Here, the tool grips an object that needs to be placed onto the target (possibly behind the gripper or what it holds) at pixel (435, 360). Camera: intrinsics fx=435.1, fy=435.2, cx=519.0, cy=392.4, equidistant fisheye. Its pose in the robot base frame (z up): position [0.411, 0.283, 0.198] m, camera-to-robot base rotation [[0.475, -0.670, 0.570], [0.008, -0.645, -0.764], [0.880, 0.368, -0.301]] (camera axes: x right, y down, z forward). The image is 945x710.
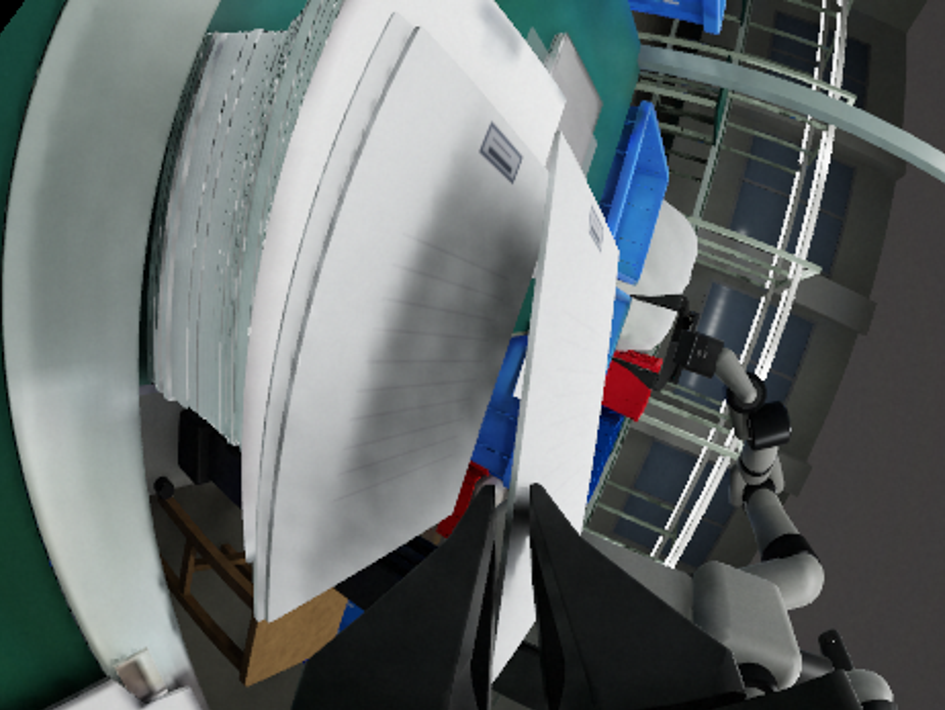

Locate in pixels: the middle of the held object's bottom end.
(570, 415)
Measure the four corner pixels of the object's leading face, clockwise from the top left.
(553, 129), (615, 250), (573, 554), (483, 684)
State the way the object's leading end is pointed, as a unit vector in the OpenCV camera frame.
[-0.93, -0.14, 0.34]
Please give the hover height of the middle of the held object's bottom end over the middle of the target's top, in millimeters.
39.1
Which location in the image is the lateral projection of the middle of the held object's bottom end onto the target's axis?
(549, 408)
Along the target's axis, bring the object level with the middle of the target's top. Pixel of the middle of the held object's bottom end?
(476, 376)
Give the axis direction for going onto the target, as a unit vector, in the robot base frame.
[0.00, 0.00, -1.00]
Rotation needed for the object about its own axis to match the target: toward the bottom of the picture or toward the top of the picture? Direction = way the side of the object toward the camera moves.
Down
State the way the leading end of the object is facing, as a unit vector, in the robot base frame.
[-0.16, -0.17, -0.97]
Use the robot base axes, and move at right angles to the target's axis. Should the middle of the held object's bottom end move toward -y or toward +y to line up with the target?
+y
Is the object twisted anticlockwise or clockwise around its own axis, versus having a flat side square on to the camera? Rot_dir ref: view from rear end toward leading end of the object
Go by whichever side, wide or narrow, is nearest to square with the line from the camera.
Anticlockwise
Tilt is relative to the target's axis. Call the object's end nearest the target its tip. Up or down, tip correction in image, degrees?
Up 13.3°
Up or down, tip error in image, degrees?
Down 13.3°
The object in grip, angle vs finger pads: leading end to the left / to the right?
Left
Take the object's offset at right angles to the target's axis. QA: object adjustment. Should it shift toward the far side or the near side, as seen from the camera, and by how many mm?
Near side, 34.3 mm
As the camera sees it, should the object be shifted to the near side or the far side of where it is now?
the near side
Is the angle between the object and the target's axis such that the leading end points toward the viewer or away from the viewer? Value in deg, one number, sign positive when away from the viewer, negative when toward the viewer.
2.7
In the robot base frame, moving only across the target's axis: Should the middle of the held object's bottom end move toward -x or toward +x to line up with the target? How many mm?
20.9 mm -x
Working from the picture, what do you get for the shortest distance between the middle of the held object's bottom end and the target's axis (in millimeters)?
34.3
